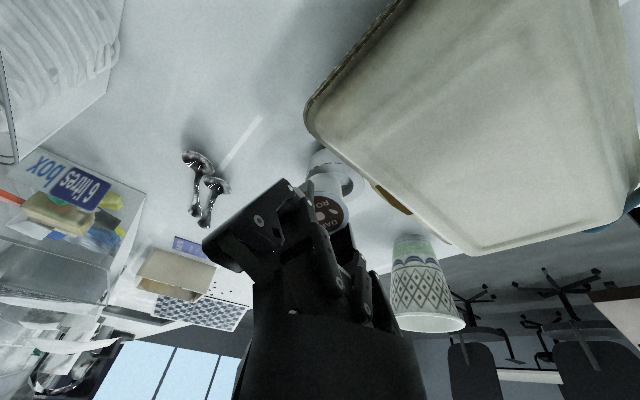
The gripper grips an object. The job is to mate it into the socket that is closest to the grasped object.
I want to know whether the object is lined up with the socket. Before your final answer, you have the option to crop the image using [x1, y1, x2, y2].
[250, 150, 360, 260]
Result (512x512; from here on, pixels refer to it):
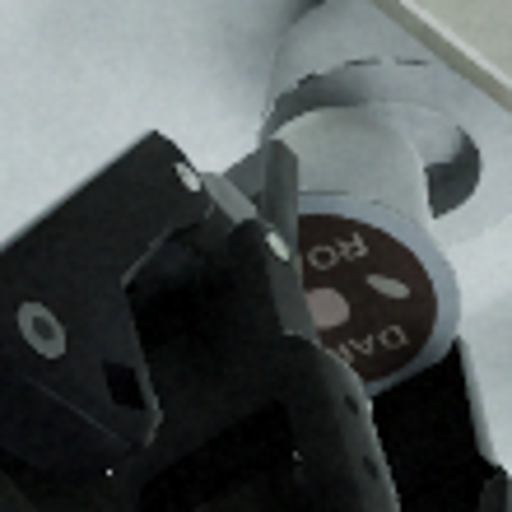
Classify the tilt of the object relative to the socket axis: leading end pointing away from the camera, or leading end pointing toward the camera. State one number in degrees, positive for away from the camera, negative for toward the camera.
+15
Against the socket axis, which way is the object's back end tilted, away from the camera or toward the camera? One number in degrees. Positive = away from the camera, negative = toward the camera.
-15
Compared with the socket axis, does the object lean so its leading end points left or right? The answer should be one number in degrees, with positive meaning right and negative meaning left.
-1
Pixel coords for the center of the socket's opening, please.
(393, 166)
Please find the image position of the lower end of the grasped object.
(341, 179)
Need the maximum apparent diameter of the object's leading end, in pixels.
166 px
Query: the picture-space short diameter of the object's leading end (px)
138 px
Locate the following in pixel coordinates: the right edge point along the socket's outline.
(481, 177)
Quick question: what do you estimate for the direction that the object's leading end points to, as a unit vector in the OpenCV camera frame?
[0.09, -0.58, 0.81]
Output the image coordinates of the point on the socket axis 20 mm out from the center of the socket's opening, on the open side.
(386, 234)
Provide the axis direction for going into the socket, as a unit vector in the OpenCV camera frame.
[0.12, -0.77, 0.63]
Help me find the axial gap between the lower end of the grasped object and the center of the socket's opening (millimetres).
5.8 mm
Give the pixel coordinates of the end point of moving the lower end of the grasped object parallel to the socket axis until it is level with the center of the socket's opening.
(344, 160)
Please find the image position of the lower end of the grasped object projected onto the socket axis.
(391, 185)
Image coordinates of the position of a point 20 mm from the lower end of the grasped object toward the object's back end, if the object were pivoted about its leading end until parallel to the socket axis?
(331, 248)
